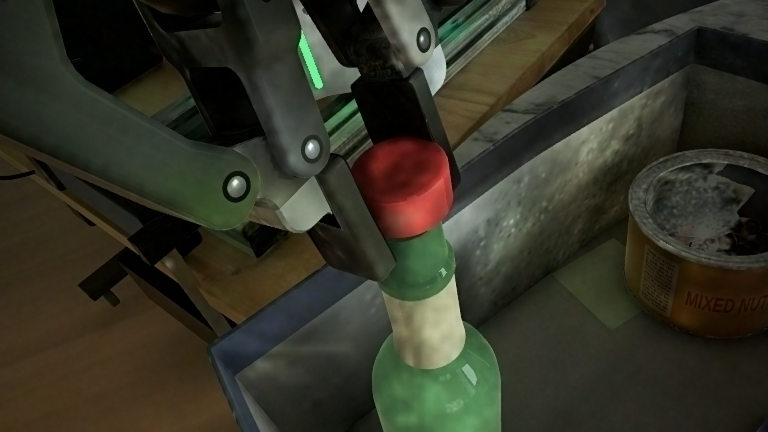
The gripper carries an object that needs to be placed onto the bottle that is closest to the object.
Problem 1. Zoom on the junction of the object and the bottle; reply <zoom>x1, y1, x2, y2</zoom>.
<zoom>330, 110, 500, 280</zoom>
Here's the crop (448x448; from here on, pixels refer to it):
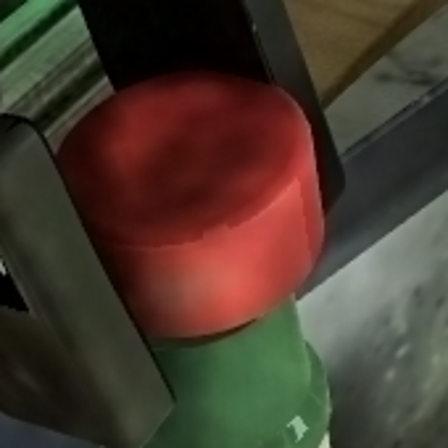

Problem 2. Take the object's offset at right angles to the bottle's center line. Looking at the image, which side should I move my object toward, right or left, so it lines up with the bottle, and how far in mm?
Left, 2.0 mm

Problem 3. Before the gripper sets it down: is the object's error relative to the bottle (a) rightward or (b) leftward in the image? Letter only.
a

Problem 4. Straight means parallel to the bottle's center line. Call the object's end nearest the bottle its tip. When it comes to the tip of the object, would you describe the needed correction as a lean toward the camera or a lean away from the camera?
Toward

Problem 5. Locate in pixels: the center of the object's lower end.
x=198, y=243

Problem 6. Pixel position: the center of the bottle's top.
x=187, y=276

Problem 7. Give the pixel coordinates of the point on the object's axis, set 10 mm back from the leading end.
x=181, y=171

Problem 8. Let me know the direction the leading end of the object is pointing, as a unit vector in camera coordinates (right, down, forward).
[0.20, 0.69, 0.70]

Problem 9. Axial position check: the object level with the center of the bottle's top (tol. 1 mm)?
No

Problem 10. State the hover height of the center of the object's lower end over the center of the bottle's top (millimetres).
4.2 mm

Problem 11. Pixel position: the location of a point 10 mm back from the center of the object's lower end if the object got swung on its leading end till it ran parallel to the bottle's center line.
x=179, y=169

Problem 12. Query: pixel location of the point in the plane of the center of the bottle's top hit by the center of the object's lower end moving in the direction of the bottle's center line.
x=206, y=272
